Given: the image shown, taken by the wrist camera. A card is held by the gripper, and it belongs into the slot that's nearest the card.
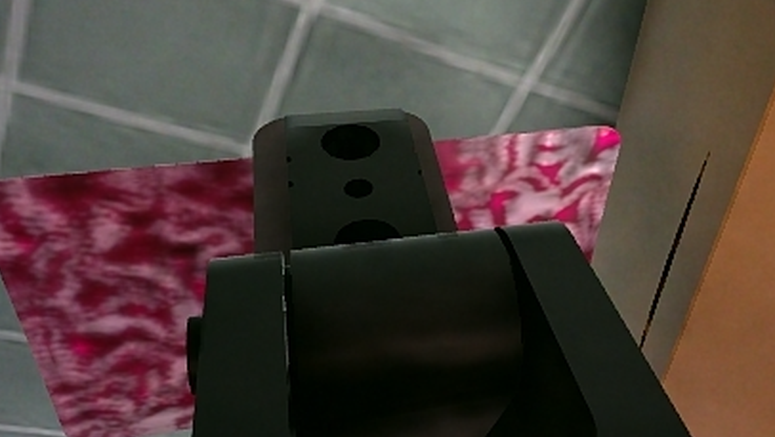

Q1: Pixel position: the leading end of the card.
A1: (593, 253)
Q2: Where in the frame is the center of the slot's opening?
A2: (665, 272)
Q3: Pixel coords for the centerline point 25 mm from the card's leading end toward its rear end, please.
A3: (452, 273)
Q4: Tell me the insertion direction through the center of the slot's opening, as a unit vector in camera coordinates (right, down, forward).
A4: [0.98, 0.04, 0.18]
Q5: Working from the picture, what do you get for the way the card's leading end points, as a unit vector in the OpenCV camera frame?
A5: [0.95, -0.08, 0.30]
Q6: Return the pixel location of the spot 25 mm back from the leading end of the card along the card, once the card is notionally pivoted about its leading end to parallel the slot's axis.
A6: (449, 252)
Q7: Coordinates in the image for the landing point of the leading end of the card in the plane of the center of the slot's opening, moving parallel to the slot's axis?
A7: (678, 254)
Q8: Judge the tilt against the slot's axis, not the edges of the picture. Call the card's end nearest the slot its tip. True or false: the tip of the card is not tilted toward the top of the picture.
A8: False
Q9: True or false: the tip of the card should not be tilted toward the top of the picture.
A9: True
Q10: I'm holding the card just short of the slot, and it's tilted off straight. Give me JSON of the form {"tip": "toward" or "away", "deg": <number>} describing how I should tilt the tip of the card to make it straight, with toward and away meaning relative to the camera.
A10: {"tip": "toward", "deg": 6}
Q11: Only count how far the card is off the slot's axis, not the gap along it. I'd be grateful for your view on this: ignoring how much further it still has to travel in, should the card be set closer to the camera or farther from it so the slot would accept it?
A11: farther
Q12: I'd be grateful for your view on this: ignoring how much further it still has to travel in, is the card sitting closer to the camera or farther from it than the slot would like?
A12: closer
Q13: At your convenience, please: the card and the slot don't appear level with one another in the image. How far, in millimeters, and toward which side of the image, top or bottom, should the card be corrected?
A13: Toward the bottom, 3.2 mm
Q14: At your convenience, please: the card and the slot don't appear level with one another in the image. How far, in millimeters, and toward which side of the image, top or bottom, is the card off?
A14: Toward the top, 3.2 mm
